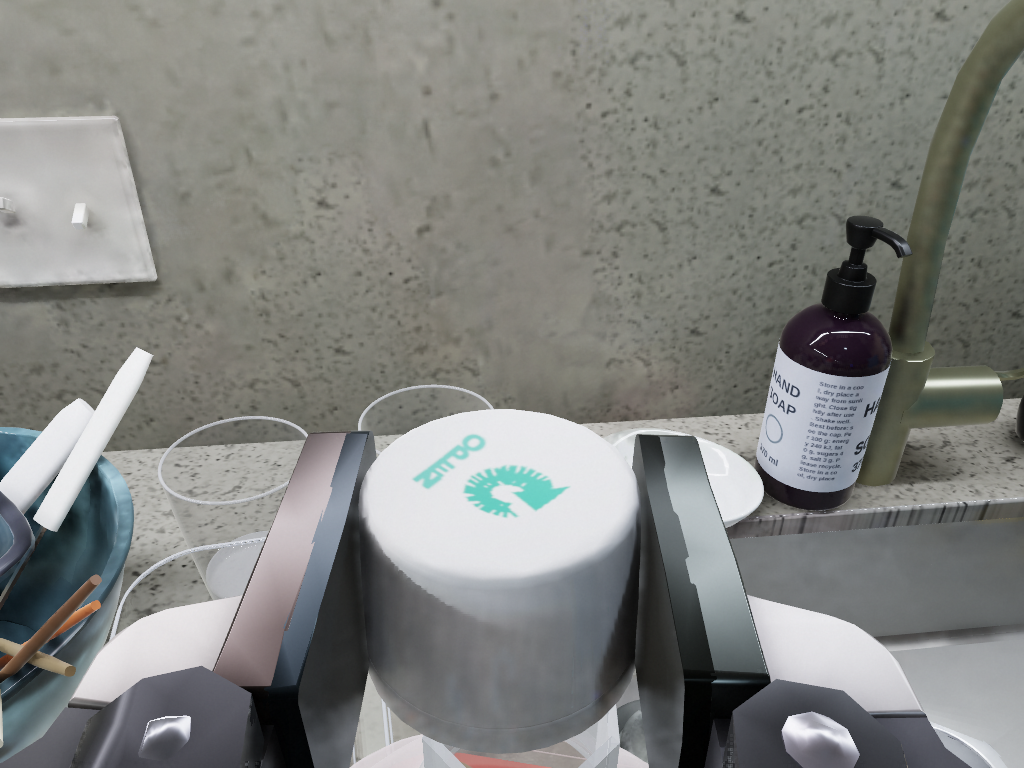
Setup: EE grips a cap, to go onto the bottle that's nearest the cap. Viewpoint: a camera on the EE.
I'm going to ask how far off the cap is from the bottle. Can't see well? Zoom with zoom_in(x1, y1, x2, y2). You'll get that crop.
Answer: zoom_in(260, 338, 690, 768)
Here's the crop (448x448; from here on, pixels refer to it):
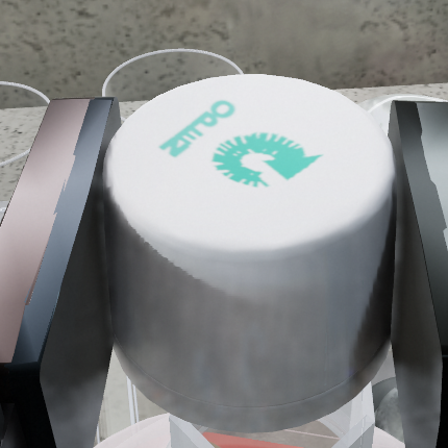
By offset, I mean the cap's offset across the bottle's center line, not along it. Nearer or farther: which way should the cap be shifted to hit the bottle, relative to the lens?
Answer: Farther
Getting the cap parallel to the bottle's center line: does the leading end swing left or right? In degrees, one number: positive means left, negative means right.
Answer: +0.8
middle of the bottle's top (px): (272, 383)
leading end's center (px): (252, 307)
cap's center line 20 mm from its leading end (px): (249, 173)
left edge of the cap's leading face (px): (111, 306)
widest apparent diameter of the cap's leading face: 284 px
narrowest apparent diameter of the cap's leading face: 222 px
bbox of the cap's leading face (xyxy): [110, 211, 393, 435]
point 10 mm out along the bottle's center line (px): (273, 330)
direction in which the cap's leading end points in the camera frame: [0.00, 0.86, 0.52]
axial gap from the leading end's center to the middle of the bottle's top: 16.3 mm
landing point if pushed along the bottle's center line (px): (251, 397)
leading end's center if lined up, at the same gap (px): (274, 294)
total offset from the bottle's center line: 3.4 mm
